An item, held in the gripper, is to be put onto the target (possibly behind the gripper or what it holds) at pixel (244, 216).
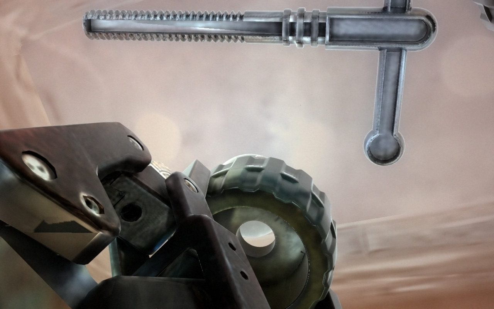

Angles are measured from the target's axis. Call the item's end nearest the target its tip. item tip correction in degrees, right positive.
-2.9
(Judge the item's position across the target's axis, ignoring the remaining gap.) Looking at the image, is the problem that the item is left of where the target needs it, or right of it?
It's right of it.
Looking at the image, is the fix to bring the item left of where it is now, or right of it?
The fix is to bring it left.
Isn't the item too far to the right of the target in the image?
Yes
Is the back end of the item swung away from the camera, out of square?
No
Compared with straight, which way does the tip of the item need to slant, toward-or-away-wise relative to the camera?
Toward the camera
